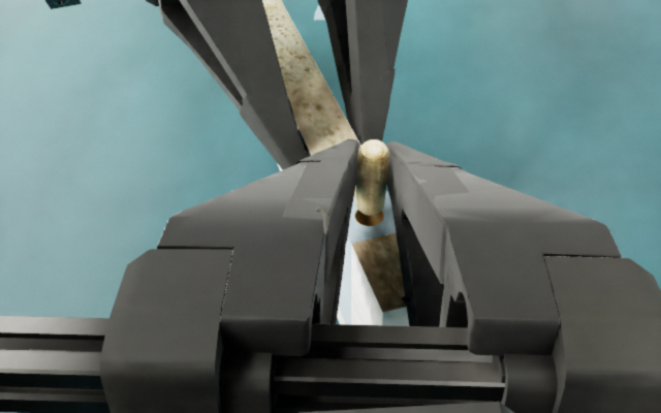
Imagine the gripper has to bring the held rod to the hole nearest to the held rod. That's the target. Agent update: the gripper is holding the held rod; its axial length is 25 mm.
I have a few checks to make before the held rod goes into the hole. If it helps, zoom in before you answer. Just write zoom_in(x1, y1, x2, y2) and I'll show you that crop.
zoom_in(290, 120, 440, 270)
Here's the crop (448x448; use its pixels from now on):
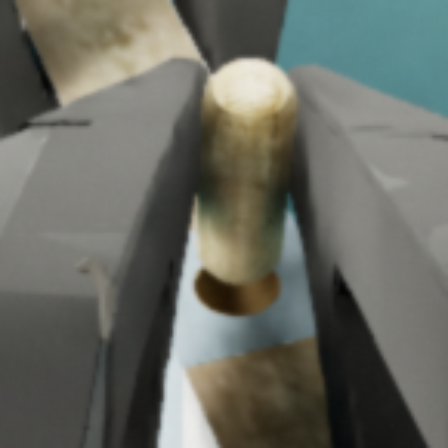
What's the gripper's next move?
Swing the held rod's rear end 2.0 degrees to the left and 12.0 degrees away from the viewer, pivoting on its lower end. Move the held rod 2.1 mm toward the viewer. Then push it straight in.
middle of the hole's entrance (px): (236, 285)
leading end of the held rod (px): (238, 256)
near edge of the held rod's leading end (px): (238, 291)
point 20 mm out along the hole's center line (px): (238, 120)
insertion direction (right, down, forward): [0.03, 0.73, 0.69]
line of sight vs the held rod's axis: 34.6 degrees
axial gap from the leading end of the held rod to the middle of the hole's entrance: 1.8 mm
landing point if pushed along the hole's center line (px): (238, 270)
